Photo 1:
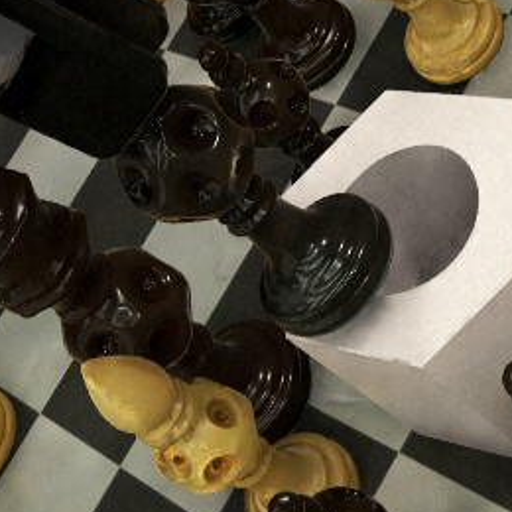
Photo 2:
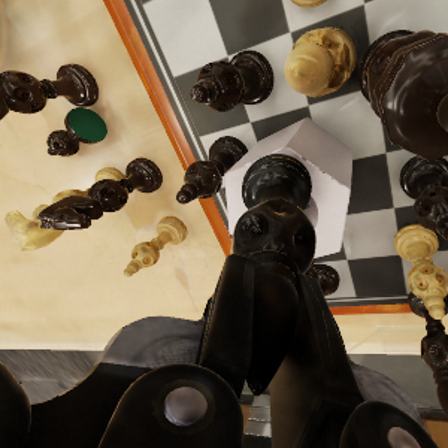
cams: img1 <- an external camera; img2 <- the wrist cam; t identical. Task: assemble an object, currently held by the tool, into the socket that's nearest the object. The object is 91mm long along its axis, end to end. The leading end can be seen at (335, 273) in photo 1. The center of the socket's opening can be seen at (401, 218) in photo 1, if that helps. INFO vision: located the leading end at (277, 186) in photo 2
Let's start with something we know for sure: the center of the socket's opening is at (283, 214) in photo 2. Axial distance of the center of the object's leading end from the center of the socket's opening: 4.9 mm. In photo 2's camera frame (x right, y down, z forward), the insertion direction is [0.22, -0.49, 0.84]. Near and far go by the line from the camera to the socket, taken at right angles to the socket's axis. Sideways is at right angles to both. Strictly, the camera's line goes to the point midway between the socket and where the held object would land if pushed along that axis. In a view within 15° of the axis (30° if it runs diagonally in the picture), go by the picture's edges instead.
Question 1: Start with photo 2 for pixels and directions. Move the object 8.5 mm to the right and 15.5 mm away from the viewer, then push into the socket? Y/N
No. Swing the object's back end 10 degrees to the left and 7 degrees away from the viewer, pivoting on its leading end. Then make that move, and push it straight in.
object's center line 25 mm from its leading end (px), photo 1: (255, 211)
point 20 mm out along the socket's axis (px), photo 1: (353, 173)
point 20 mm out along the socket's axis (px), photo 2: (273, 237)
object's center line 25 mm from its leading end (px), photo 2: (275, 212)
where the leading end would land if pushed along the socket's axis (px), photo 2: (280, 182)
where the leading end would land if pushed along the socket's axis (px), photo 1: (347, 283)
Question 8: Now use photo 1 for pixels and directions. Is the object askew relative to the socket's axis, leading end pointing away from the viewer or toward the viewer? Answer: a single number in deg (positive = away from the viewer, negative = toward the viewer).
-12
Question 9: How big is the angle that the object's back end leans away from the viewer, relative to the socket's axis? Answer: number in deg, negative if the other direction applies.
+12
